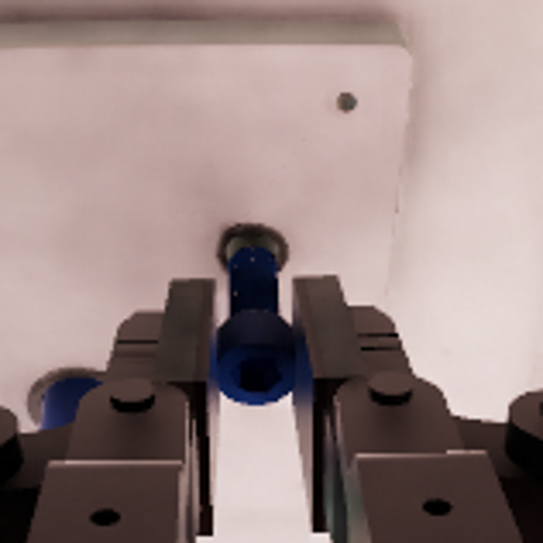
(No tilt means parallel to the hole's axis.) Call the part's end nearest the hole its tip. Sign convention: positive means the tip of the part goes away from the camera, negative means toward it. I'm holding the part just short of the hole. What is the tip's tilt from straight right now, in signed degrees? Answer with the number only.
2.3
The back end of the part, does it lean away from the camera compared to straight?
No
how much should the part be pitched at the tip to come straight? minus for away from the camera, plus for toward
+2.3°
